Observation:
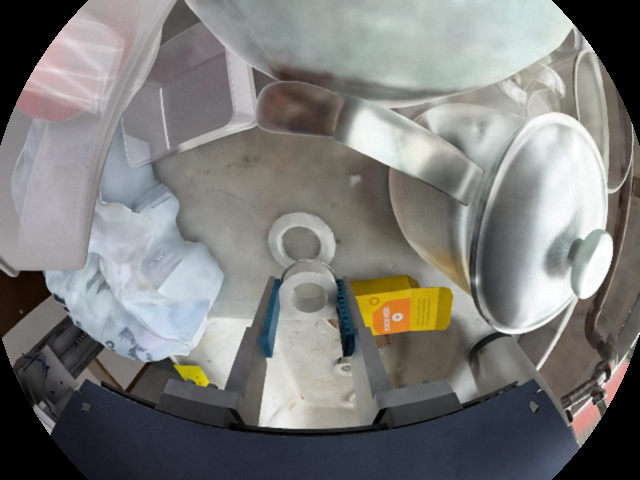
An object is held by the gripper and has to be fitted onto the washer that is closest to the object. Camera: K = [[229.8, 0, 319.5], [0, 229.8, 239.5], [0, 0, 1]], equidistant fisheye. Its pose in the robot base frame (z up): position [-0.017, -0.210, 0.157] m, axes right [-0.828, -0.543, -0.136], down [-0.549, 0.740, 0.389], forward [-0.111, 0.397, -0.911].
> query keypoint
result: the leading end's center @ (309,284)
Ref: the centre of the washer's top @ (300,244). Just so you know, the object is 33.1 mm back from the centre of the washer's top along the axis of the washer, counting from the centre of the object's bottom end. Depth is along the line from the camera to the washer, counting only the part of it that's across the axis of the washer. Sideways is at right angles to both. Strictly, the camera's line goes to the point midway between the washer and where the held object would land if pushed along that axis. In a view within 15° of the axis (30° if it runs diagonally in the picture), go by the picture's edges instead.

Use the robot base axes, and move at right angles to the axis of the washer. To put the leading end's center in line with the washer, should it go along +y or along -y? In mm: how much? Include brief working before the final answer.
Move right ≈ -15.8 mm, along [-0.98, -0.21, 0.00]
Move farther from the camera ≈ -7.1 mm, along [-0.21, 0.98, 0.00]
y: -15.8 × -0.21 + -7.1 × 0.98 = -3.6 mm
=> 3.6 mm -y

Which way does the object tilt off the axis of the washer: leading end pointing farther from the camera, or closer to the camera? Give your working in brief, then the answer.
Leading end at (309,284)
10 mm back along its center line: (308,293)
If it were straight, that would be at (306,293)
The difference has a component of 1.0 px closer to the camera
At about 1.3 px/mm, that's 1.0 / 1.3 = 0.8 mm
Its back end leans asin(0.8 / 10) = 5° that way, so its leading end points farther from the camera
=> farther

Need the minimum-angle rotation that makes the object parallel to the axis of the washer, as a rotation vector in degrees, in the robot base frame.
[-6, 8, 0]

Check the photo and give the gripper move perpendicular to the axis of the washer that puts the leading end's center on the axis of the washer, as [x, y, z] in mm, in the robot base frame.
[16.9, -3.6, 0.0]

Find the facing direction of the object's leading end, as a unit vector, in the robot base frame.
[0.13, 0.11, -0.99]

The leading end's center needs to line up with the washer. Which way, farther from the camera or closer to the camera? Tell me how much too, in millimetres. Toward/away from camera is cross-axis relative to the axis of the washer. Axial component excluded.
7.1 mm closer

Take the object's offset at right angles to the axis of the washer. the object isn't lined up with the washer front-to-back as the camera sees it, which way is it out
back, away from the camera

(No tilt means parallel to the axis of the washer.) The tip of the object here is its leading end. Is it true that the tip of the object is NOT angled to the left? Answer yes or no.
no

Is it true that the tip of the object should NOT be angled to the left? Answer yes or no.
yes

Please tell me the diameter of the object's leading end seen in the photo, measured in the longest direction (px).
57

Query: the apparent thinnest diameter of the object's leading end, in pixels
47

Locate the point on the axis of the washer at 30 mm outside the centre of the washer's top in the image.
(290,263)

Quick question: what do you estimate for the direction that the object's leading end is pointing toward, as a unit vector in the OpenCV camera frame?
[-0.03, -0.38, 0.92]

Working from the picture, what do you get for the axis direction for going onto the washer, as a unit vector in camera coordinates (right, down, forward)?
[0.14, -0.39, 0.91]

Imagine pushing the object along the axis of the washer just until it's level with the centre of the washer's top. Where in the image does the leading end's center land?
(316,260)

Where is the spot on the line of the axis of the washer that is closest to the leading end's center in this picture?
(289,266)
